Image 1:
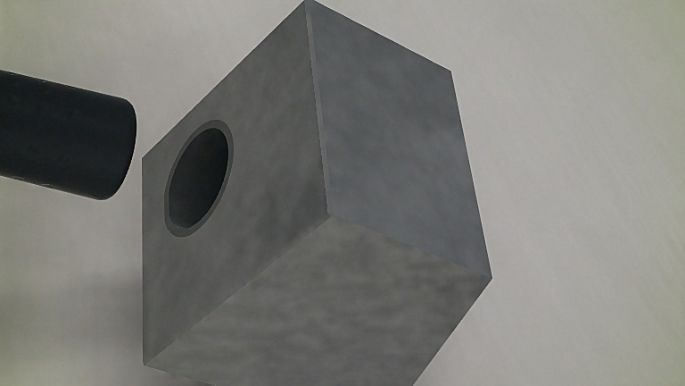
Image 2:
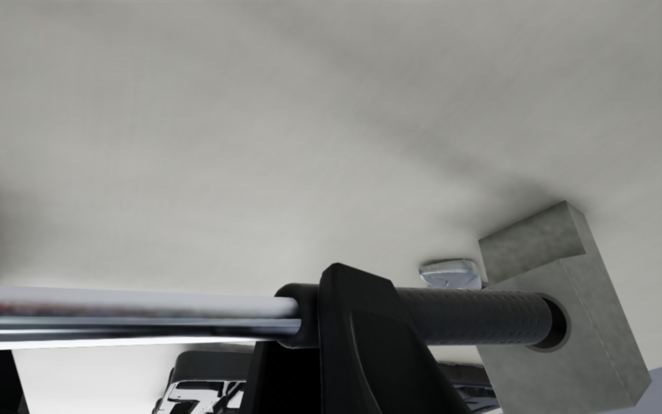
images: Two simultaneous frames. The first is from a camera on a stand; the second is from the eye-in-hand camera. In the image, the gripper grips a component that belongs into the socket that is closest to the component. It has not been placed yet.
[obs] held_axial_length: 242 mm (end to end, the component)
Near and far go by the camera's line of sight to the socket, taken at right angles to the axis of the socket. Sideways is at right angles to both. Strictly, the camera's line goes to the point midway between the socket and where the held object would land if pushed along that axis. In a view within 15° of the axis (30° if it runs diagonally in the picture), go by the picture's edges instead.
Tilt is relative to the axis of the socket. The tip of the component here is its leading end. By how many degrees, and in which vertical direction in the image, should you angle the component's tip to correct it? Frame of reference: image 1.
7.4° down
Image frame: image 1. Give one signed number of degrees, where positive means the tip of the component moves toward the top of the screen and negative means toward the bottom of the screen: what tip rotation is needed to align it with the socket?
-7.4
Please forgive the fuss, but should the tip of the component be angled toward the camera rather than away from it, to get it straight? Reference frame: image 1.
No
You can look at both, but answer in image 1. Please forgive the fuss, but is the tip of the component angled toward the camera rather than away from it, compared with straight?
Yes
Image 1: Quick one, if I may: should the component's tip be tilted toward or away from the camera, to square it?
Away
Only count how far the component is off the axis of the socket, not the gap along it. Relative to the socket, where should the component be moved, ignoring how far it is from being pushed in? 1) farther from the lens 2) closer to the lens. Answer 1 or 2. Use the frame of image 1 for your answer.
2
